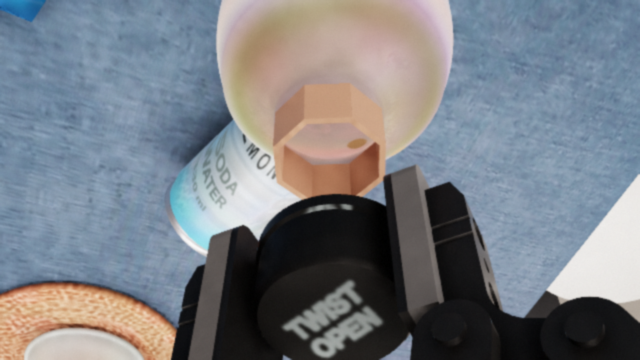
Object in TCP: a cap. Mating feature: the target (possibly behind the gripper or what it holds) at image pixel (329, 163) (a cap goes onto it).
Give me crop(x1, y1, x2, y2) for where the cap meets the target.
crop(210, 20, 550, 360)
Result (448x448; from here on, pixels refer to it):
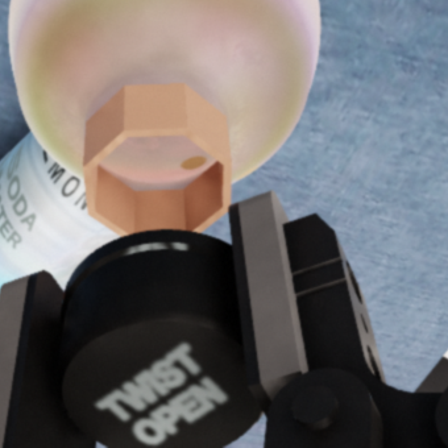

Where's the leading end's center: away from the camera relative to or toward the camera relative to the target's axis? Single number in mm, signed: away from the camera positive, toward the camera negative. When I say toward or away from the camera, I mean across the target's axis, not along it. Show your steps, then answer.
Leading end at (167, 311), target at (157, 188)
Gap along the axis ≈ 26.9 mm
Pushed straight on, it lands at (164, 200)
Its miss has a component of 12.4 px away from the camera
Scale that way ≈ 4.42 px/mm
Offset = 12.4 / 4.42 = 2.8 mm
So: 2.8

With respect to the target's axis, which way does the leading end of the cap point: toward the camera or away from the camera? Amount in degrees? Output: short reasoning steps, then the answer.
If it were straight, the cap would be seen about 46° from end-on
It's seen about 44° from end-on
Its tail end leans 46 - 44 = 2° toward the camera, so its leading end points away from the camera
So: 2° away

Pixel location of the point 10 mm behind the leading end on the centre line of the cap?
(167, 358)

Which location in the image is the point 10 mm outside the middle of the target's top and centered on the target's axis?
(158, 226)

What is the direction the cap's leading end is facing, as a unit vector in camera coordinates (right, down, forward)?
[0.02, -0.61, 0.79]

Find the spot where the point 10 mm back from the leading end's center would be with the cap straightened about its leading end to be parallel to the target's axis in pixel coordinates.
(169, 360)
